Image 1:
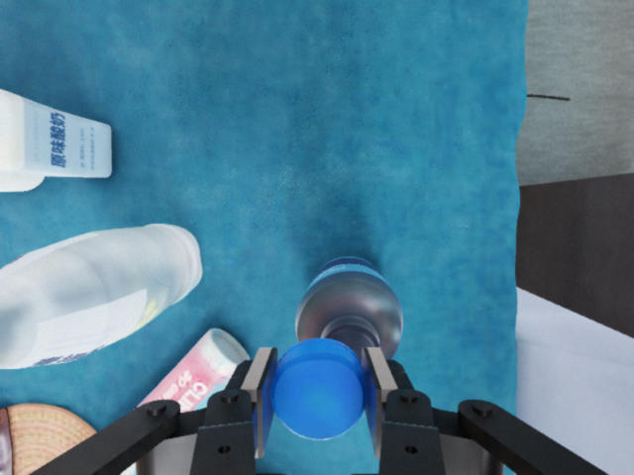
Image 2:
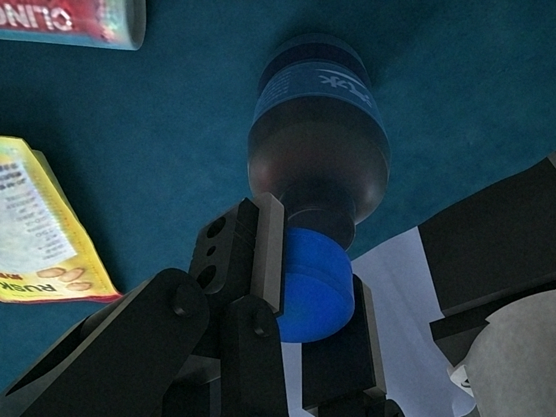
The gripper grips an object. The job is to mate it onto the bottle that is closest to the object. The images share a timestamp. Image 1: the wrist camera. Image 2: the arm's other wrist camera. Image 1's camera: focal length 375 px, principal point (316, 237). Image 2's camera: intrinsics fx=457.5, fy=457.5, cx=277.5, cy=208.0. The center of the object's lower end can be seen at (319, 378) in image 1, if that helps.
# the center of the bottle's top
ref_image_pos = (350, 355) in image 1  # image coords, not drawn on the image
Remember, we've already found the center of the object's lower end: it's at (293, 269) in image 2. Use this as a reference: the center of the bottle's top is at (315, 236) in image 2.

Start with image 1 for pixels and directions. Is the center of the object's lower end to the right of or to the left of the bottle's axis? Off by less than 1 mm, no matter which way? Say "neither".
Left
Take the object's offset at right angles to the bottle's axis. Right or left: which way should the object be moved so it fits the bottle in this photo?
right
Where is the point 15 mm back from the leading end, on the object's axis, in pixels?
(319, 398)
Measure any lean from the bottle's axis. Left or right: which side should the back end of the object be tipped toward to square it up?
Left
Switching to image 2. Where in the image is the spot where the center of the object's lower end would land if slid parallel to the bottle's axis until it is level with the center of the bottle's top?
(296, 210)
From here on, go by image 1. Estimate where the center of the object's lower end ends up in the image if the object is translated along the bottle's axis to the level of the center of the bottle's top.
(322, 351)
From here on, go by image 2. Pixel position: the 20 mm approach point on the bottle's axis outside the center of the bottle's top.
(316, 278)
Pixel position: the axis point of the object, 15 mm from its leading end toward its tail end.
(293, 312)
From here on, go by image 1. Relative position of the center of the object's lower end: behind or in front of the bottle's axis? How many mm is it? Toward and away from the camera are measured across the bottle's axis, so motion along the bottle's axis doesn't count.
In front, 1.5 mm
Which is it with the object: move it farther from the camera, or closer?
Move it farther from the camera, 1.5 mm.
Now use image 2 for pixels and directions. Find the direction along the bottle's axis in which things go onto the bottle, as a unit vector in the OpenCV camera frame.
[0.06, -0.62, 0.78]
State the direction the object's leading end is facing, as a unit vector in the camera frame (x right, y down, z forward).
[0.03, -0.66, 0.75]
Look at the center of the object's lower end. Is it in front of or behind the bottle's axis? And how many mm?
In front, 11.2 mm
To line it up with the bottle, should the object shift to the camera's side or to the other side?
the other side
